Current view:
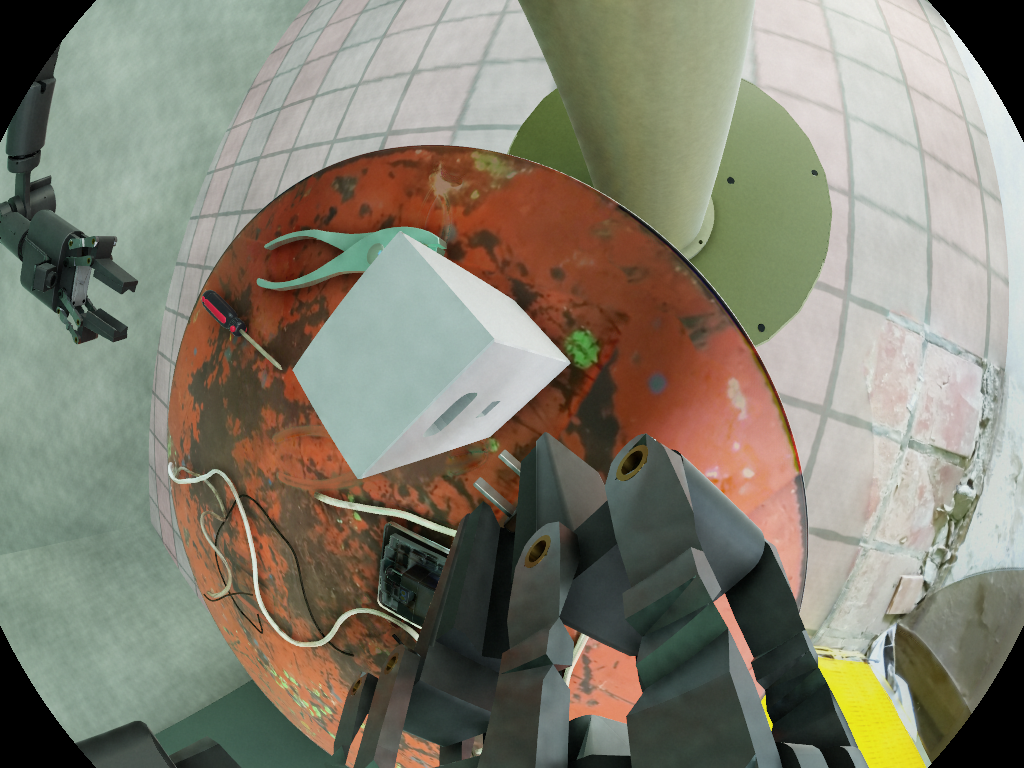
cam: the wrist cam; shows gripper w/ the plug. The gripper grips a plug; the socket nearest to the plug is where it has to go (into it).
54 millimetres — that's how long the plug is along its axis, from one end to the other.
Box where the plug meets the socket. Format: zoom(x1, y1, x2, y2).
zoom(370, 350, 530, 510)
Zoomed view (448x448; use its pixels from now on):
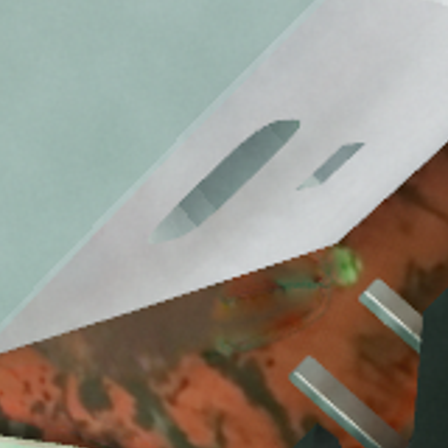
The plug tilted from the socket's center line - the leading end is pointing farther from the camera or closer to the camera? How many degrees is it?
Closer, 4°
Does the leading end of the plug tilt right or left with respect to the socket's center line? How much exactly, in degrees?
Left, 9°
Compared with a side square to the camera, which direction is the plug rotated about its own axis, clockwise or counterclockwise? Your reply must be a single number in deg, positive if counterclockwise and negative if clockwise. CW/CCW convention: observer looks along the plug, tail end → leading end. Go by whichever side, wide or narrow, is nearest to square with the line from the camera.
23
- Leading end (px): (332,327)
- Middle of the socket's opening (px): (223,182)
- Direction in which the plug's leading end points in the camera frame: [-0.75, -0.65, 0.12]
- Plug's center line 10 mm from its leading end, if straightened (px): (387,395)
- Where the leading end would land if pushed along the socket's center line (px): (220,186)
